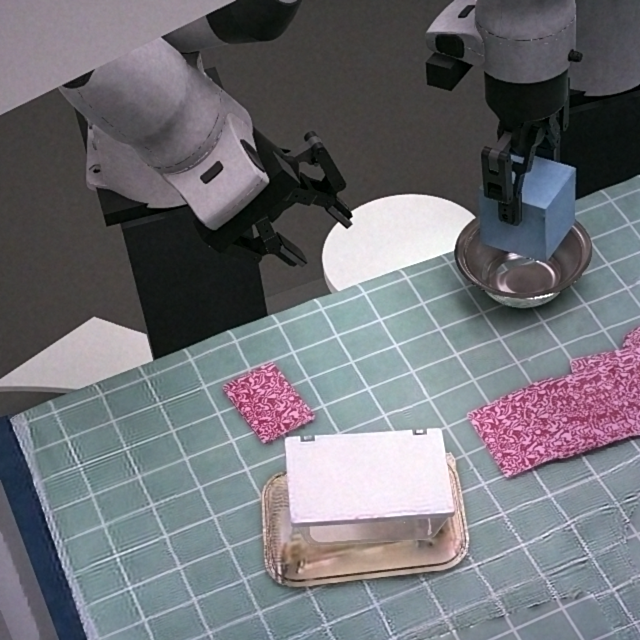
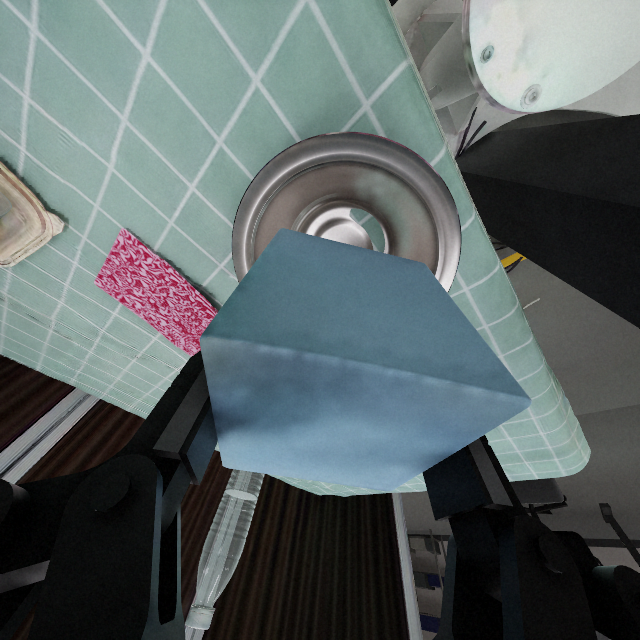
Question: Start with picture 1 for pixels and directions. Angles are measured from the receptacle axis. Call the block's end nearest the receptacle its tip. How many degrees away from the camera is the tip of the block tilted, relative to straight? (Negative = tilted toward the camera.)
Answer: -3°
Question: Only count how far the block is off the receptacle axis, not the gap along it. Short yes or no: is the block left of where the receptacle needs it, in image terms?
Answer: No
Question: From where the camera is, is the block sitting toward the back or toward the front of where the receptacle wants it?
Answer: front
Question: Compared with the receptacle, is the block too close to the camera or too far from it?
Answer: Too close
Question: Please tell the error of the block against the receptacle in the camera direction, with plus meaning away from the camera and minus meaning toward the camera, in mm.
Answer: -2 mm
